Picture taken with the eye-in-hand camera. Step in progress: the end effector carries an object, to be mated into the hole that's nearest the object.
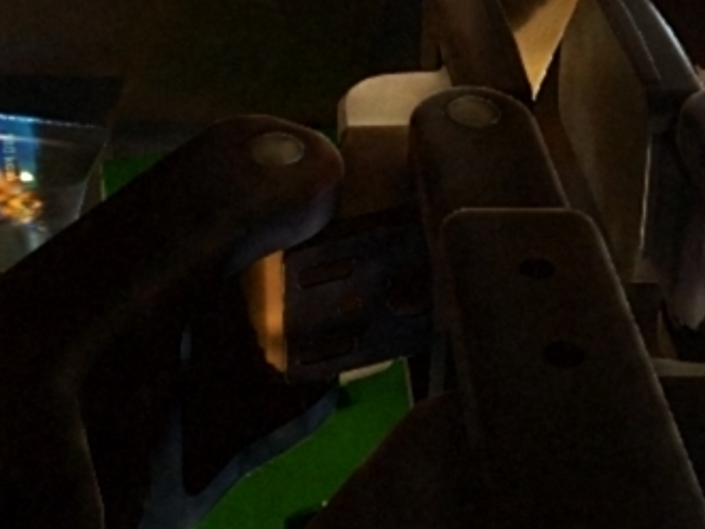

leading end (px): [340, 367]
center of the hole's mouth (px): [310, 393]
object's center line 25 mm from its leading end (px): [353, 341]
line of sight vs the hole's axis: 13.5 deg
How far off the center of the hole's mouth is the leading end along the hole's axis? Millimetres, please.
Can't tell exactly when looking along the axis: probably 0 to 25 mm. A side view would help.
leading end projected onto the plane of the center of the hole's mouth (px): [338, 372]
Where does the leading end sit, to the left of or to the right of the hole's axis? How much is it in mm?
7 mm right
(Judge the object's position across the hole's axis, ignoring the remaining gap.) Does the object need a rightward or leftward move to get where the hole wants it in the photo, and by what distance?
Leftward, 7 mm
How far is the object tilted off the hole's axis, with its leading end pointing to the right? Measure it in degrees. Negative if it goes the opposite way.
+1.1
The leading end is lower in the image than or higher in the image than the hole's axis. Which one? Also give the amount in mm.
5 mm higher
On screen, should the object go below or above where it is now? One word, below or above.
below
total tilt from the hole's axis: 1.1 deg
